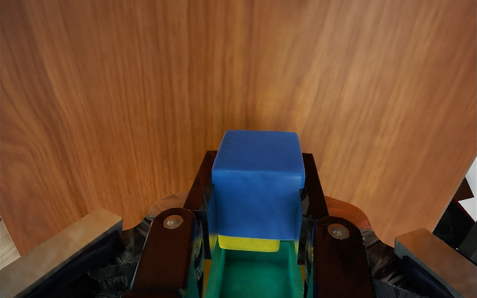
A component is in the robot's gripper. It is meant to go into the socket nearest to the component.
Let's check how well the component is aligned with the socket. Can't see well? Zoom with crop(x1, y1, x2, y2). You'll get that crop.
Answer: crop(150, 88, 360, 298)
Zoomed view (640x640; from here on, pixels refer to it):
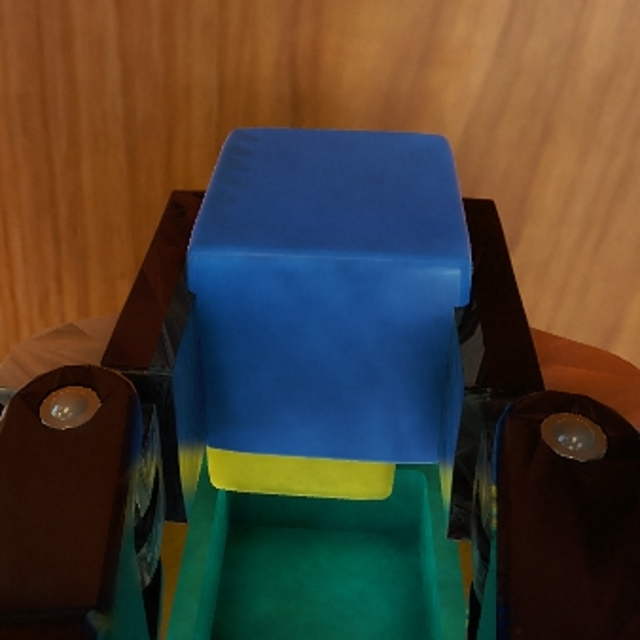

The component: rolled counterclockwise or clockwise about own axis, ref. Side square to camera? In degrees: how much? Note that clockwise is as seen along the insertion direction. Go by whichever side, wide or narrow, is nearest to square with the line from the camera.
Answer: Clockwise, 2°

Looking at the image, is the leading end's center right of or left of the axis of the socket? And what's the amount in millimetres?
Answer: Right, 0.3 mm

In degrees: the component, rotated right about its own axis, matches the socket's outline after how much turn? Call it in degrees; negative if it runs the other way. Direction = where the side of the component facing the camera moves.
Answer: 1

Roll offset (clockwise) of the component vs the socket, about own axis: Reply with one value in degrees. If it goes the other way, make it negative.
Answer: 1

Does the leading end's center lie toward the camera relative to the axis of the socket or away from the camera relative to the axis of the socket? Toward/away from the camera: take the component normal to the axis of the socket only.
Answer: Away

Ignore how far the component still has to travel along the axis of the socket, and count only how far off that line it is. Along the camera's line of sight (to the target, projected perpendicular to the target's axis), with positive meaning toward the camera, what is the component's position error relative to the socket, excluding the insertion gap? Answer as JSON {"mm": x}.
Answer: {"mm": -3.1}

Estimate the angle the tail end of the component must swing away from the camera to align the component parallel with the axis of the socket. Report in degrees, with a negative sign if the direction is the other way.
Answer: 1

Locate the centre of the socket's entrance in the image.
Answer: [320, 555]

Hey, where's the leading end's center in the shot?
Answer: [326, 374]

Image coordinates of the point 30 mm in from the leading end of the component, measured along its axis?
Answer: [331, 184]

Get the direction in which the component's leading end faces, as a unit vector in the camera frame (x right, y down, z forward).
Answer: [0.02, 0.87, 0.50]

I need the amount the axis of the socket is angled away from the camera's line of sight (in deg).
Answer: 37°

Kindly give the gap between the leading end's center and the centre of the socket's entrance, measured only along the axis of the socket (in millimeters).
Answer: 33.6 mm

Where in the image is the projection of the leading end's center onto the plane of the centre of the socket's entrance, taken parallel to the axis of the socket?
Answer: [322, 538]

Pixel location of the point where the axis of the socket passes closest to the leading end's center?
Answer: [323, 390]

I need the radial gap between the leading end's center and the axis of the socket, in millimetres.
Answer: 3.1 mm
